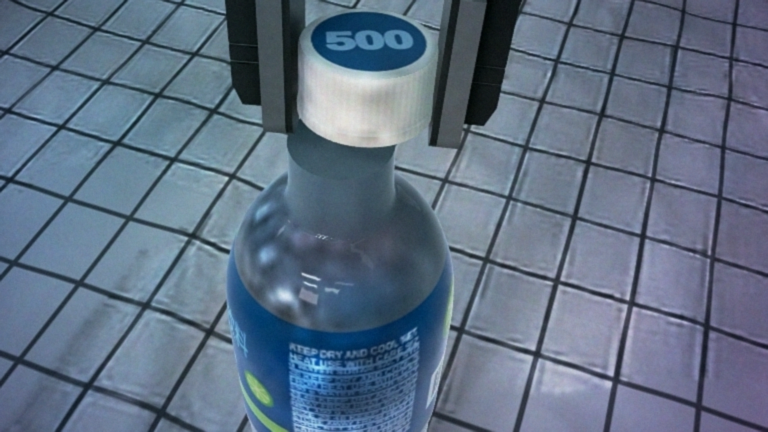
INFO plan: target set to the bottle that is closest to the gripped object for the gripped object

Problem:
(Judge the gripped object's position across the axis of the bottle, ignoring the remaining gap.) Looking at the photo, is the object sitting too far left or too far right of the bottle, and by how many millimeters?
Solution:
Too far right, 5.3 mm

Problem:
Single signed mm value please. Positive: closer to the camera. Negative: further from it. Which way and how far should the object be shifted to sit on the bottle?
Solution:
5.1

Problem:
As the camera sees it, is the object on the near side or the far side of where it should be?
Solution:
the far side

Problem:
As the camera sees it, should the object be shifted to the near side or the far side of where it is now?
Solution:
the near side

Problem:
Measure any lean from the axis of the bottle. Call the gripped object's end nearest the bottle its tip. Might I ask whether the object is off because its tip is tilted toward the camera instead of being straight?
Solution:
Yes

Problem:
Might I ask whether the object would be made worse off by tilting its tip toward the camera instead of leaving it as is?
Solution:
Yes

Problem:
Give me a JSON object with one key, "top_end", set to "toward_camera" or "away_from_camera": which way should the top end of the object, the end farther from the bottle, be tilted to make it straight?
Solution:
{"top_end": "toward_camera"}
